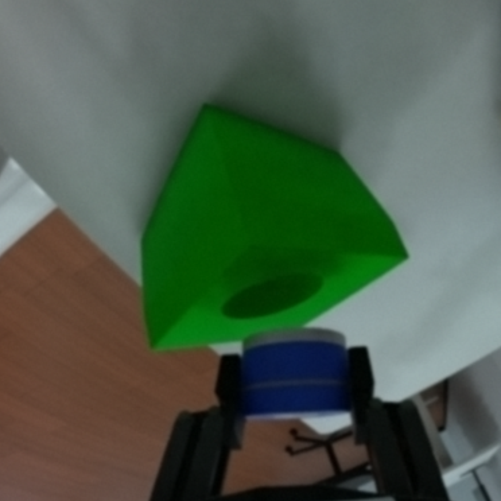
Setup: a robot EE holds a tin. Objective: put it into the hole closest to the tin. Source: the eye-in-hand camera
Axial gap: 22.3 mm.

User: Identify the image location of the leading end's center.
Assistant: (293, 341)
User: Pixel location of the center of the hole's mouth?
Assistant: (273, 298)
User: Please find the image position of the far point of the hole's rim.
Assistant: (277, 312)
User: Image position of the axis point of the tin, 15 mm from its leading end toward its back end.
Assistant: (295, 382)
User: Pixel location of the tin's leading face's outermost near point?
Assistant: (290, 327)
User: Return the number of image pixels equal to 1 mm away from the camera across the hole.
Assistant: 0.8
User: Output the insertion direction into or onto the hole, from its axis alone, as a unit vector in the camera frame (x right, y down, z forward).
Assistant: [-0.30, -0.89, 0.35]
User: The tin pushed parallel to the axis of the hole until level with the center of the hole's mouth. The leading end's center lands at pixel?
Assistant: (276, 286)
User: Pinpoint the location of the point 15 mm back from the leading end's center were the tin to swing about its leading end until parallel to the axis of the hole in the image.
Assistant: (306, 380)
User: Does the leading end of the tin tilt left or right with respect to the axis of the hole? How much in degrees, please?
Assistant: Right, 14.7°
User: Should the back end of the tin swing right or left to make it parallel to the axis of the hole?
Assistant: Right
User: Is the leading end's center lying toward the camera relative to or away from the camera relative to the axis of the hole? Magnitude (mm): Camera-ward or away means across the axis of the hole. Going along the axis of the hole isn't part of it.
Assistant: Toward, 13 mm
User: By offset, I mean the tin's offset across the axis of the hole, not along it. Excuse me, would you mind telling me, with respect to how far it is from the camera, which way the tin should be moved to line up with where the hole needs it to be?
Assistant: Farther from the camera
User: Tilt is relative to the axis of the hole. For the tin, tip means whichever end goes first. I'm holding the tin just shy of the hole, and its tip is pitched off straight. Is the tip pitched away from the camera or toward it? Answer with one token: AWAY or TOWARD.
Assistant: AWAY
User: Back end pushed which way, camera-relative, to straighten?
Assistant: Away from the camera.
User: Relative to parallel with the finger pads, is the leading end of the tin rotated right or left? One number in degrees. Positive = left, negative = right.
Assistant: -0.1
